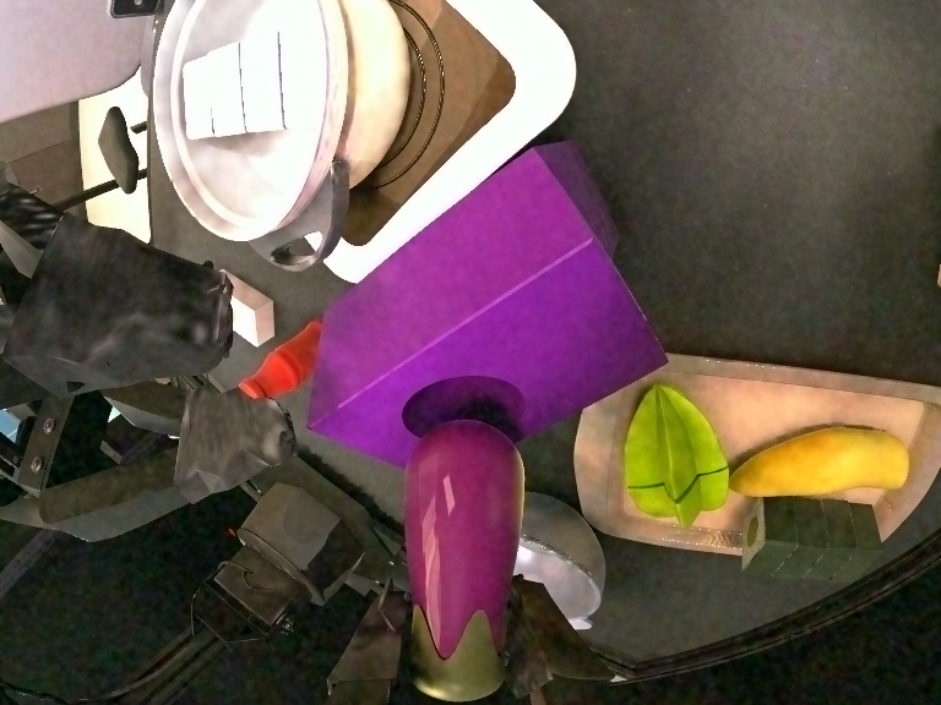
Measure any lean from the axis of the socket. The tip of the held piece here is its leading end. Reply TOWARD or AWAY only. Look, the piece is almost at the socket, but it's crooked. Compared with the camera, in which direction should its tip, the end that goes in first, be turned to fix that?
AWAY
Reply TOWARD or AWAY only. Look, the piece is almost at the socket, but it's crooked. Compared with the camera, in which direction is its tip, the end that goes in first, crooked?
TOWARD
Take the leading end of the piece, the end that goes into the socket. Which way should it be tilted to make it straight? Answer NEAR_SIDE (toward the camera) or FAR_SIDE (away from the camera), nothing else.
FAR_SIDE
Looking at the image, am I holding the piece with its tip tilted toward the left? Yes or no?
No
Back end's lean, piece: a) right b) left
b
